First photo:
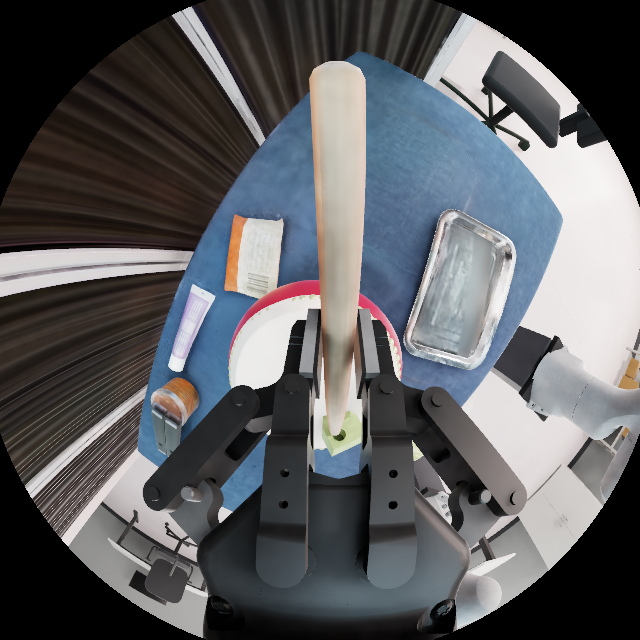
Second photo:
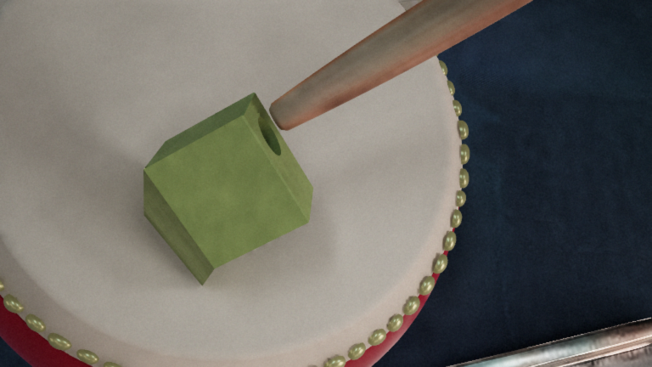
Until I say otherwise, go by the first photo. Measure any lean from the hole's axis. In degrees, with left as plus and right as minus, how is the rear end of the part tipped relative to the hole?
+3.7°
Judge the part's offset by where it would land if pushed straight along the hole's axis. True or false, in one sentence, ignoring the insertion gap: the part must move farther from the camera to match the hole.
False, it must not move farther from the camera.
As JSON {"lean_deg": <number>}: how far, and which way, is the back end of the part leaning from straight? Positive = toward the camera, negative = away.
{"lean_deg": -2.0}
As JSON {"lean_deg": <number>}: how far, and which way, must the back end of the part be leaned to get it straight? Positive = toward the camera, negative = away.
{"lean_deg": 2.0}
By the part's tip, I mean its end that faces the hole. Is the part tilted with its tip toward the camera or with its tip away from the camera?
It's tilted 2.0° with its tip toward the camera.
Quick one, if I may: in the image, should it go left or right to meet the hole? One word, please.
right
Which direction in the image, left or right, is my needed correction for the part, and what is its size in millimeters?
Right, 4.6 mm
